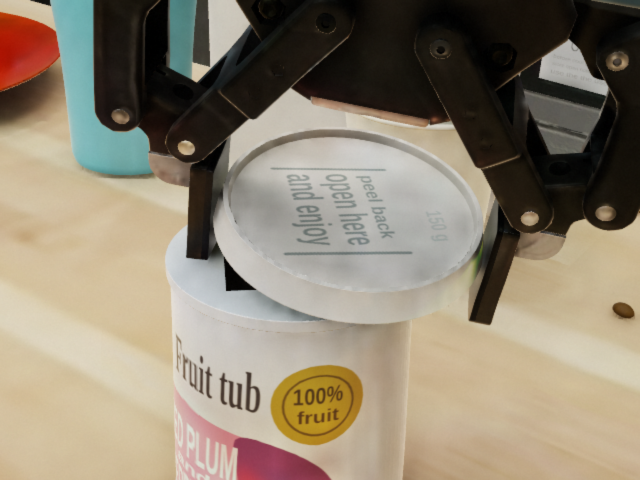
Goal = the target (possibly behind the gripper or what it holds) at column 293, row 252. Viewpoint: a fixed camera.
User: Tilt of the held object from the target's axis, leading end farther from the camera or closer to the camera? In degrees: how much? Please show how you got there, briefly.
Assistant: Leading end at x=349, y=227
10 mm back along its center line: x=354, y=201
If it were straight, that would be at x=350, y=196
The difference has a component of 3.3 px closer to the camera
At about 1.47 px/mm, that's 3.3 / 1.47 = 2.2 mm
Its tail end leans asin(2.2 / 10) = 13° that way, so its leading end points farther from the camera
Answer: 13° farther
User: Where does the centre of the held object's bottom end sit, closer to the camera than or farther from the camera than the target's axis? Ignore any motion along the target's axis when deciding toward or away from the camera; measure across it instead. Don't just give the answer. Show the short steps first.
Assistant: Leading end at x=349, y=227, target at x=293, y=252
Gap along the axis ≈ 9.6 mm
Pushed straight on, it lands at x=347, y=256
Its miss has a component of 2.9 px closer to the camera
Scale that way ≈ 1.58 px/mm
Offset = 2.9 / 1.58 = 1.8 mm
Answer: Closer
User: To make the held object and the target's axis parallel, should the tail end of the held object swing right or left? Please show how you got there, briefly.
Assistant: Leading end at x=349, y=227
10 mm back along its center line: x=354, y=201
If it were straight, that would be at x=350, y=196
The difference has a component of 3.4 px right
At about 3.49 px/mm, that's 3.4 / 3.49 = 1.0 mm
Its tail end leans asin(1.0 / 10) = 6° that way, so its leading end points left
Answer: Left
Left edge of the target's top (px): x=165, y=247
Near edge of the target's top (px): x=287, y=319
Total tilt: 14°
